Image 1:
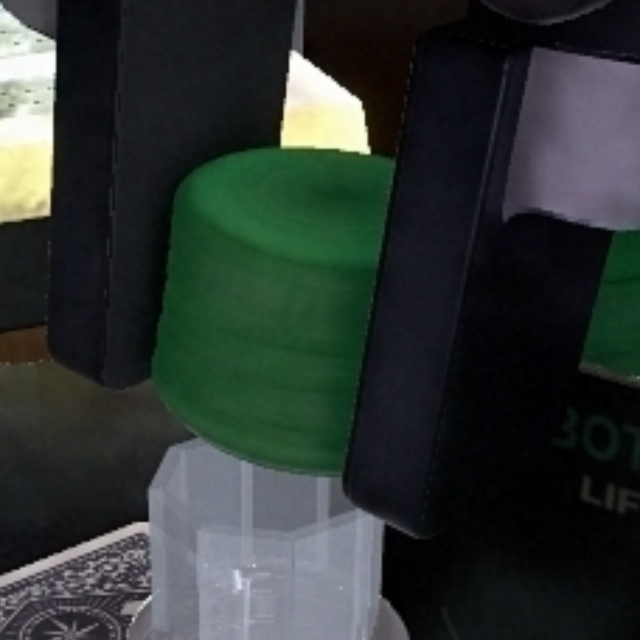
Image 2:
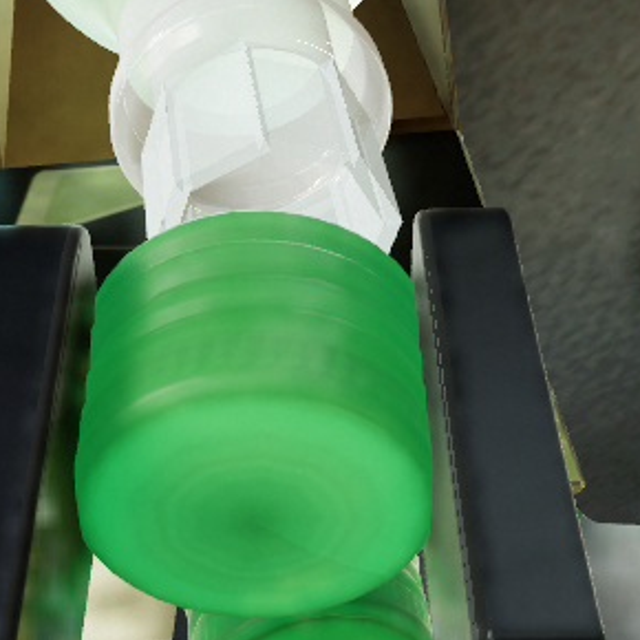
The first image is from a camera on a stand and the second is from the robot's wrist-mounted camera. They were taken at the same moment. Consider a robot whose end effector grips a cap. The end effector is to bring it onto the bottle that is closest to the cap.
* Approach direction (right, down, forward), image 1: [0.05, 0.87, 0.49]
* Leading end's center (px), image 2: (258, 321)
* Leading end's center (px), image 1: (304, 404)
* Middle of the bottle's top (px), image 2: (275, 240)
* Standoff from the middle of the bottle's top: 7.0 mm
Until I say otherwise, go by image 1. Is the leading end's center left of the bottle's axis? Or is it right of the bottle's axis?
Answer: Right
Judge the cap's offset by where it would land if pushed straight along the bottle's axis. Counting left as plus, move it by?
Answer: 2.9 mm
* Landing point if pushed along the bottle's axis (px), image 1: (303, 478)
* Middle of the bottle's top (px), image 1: (268, 479)
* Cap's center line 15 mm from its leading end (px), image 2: (257, 481)
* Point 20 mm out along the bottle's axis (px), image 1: (270, 258)
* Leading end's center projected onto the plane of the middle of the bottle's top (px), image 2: (248, 262)
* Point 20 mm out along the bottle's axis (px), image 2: (310, 426)
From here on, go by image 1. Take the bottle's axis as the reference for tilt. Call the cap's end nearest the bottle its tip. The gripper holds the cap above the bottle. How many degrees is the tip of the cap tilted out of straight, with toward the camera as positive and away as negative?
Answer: -2°
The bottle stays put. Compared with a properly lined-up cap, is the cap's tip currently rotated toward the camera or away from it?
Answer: The tip is rotated 2° away from the camera.
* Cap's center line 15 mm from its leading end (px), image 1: (331, 236)
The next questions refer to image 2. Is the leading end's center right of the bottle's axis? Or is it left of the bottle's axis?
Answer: Left
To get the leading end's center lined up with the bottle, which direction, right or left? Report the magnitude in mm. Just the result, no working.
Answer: Right, 2.4 mm
